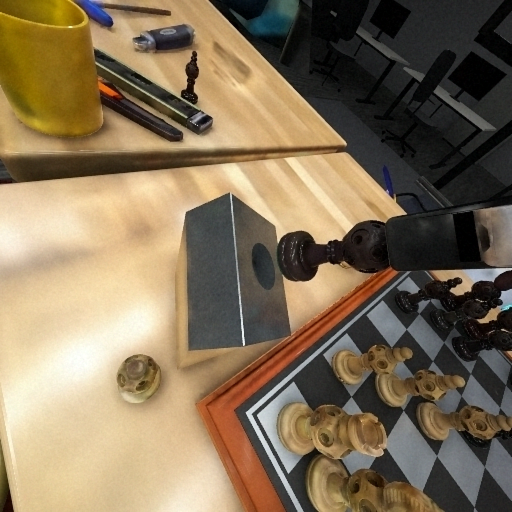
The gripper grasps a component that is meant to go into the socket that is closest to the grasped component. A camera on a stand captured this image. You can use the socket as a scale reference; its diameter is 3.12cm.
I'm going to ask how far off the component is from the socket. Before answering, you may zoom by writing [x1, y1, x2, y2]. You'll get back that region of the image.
[210, 150, 410, 350]
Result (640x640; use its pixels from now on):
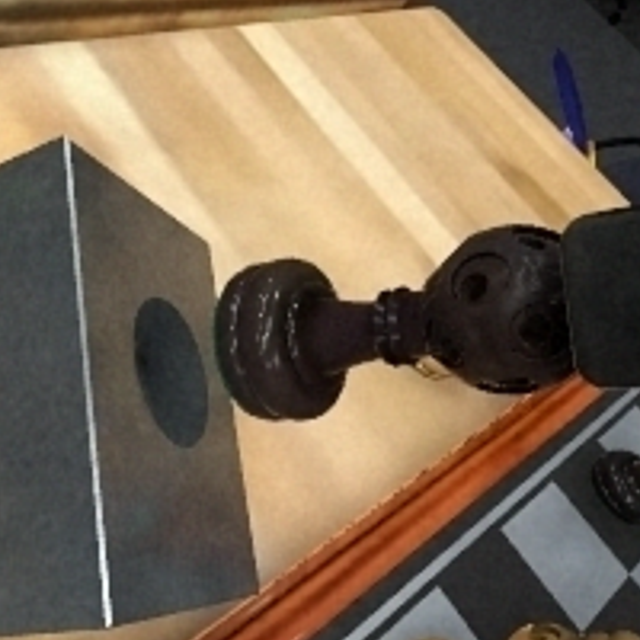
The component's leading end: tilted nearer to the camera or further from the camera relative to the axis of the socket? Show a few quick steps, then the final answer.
If it were straight, the component would be seen about 72° from end-on
It's seen about 55° from end-on
Its rear end leans 72 - 55 = 17° nearer to the camera, so its leading end points further from the camera
Answer: Further
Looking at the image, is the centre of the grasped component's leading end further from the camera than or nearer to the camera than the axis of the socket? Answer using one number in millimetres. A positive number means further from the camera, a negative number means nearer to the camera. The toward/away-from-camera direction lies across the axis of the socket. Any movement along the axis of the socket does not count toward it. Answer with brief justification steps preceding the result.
Leading end at (260, 343), socket at (173, 371)
Gap along the axis ≈ 18.6 mm
Pushed straight in, it lands at (175, 364)
Its miss has a component of 3.4 px further from the camera
Scale that way ≈ 2.1 px/mm
Offset = 3.4 / 2.1 = 1.6 mm
Answer: 1.6
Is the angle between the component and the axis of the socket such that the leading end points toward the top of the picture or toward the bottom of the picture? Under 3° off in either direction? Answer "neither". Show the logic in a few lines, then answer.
Leading end at (260, 343)
50 mm back along its center line: (541, 308)
If it were straight, that would be at (547, 269)
The difference has a component of 34.2 px toward the bottom of the picture
At about 6.51 px/mm, that's 34.2 / 6.51 = 5.3 mm
Its rear end leans asin(5.3 / 50) = 6° that way, so its leading end points toward the top of the picture
Answer: Up
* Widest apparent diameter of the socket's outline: 155 px
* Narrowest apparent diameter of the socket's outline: 67 px
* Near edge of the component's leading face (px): (211, 352)
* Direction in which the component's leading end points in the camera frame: [-0.71, 0.10, 0.70]
